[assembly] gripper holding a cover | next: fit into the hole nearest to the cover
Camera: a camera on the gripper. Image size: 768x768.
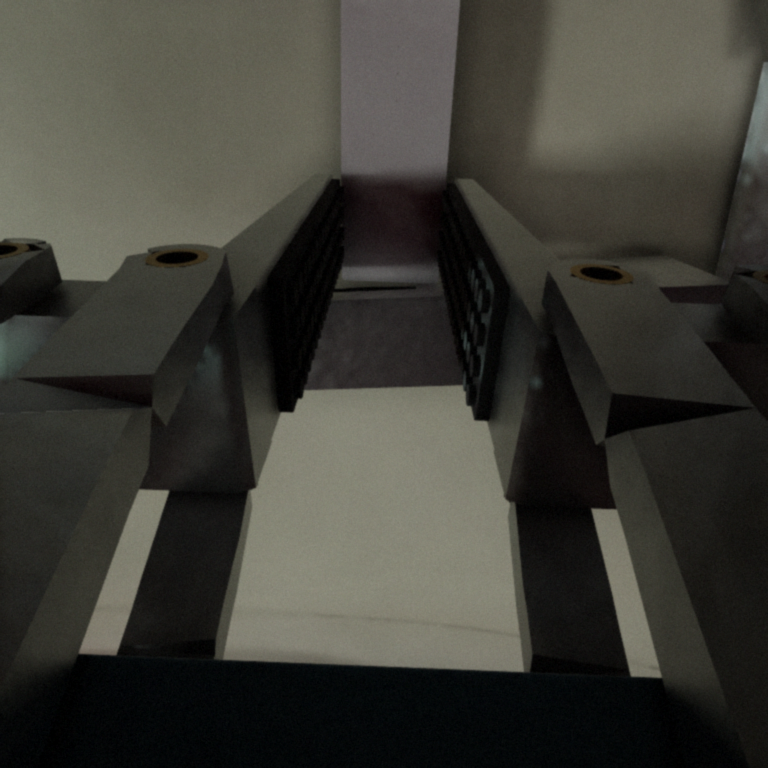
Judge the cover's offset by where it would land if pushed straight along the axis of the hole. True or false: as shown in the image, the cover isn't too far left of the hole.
True

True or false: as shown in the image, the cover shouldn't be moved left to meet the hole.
False

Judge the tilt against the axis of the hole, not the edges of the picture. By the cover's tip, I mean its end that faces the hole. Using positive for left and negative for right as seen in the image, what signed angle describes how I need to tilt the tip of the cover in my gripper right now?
-5°

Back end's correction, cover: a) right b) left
b

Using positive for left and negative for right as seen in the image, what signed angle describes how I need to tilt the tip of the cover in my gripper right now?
-5°

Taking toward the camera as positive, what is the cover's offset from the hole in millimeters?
-2.8 mm

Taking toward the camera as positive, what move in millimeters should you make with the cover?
2.8 mm

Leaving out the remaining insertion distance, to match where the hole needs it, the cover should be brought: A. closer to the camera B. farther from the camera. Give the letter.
A
